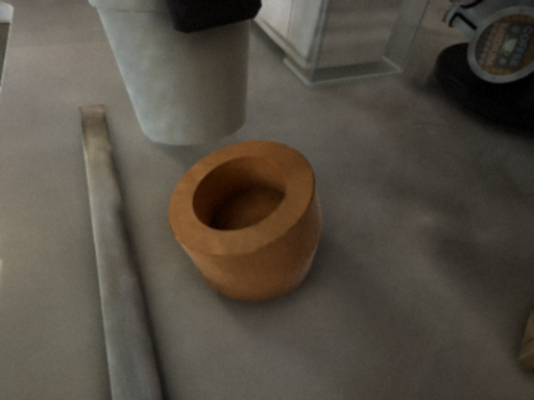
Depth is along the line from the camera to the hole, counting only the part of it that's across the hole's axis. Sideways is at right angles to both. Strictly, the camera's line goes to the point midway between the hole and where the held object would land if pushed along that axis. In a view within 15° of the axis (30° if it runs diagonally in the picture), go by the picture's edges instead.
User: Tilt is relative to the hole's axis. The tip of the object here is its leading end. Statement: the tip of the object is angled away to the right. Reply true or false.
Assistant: false

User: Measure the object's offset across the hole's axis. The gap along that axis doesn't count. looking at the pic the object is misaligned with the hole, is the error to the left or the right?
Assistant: to the left

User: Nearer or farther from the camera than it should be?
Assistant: farther

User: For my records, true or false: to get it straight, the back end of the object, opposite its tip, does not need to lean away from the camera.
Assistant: True
